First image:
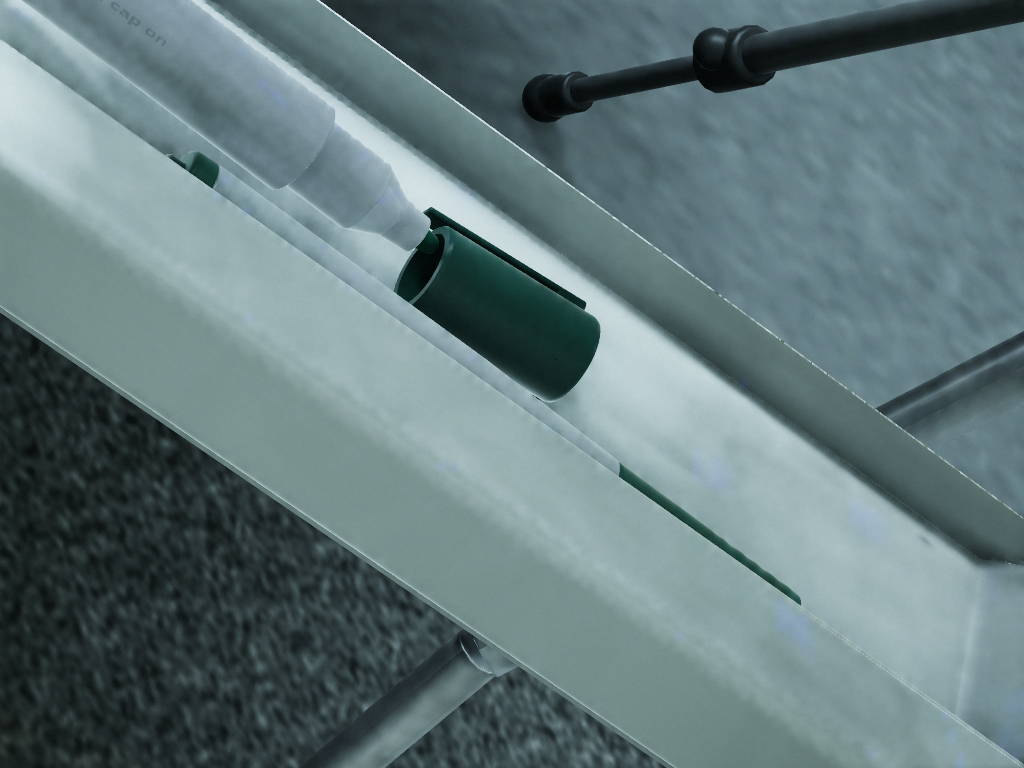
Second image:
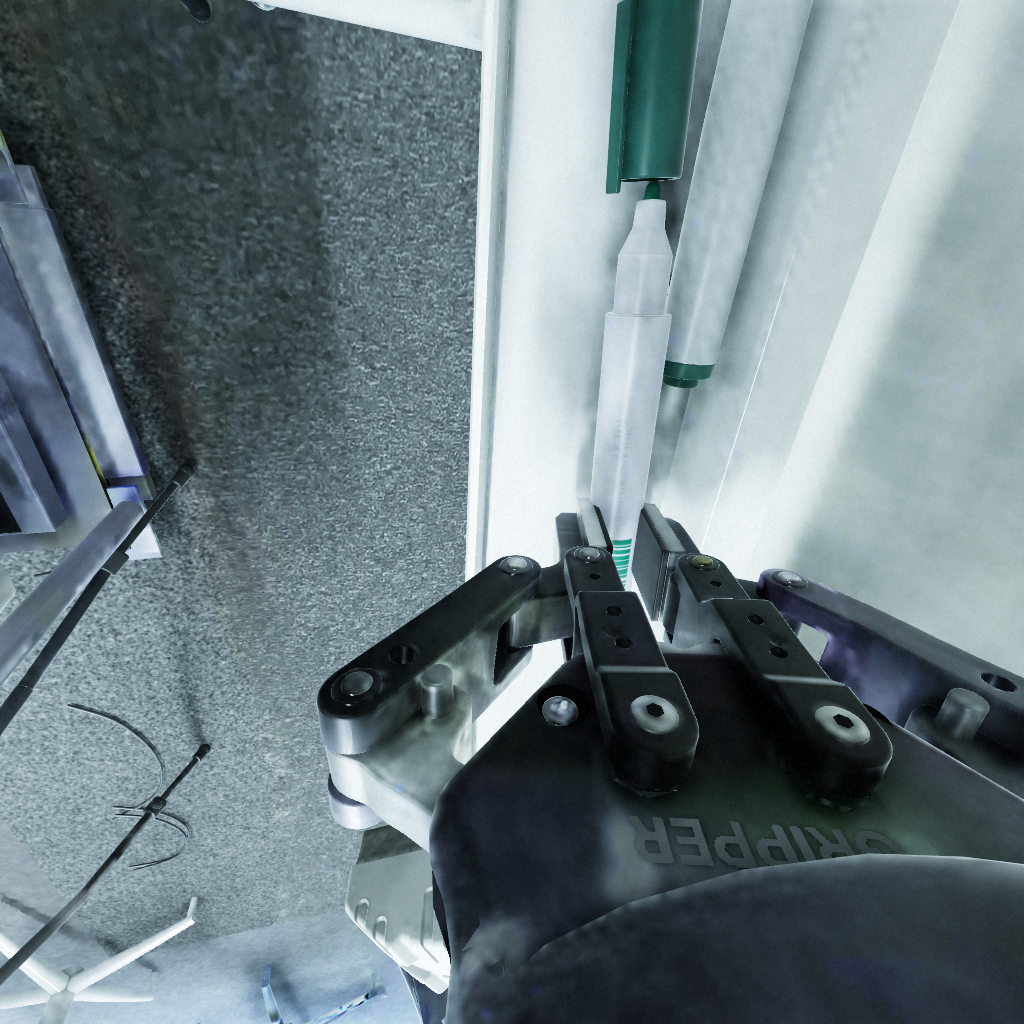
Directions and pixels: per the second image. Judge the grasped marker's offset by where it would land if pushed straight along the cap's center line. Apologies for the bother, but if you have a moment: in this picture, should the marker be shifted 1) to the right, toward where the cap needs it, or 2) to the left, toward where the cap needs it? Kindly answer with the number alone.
2
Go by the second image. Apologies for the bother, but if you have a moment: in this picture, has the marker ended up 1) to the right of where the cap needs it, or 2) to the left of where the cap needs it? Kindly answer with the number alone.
1
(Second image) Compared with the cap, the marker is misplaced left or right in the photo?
Right
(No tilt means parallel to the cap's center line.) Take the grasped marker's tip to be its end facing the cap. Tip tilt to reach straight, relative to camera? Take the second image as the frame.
5° toward the camera.
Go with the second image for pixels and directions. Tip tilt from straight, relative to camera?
5° away from the camera.
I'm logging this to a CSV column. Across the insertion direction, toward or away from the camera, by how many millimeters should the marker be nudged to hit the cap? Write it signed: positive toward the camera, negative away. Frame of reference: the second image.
-4.9
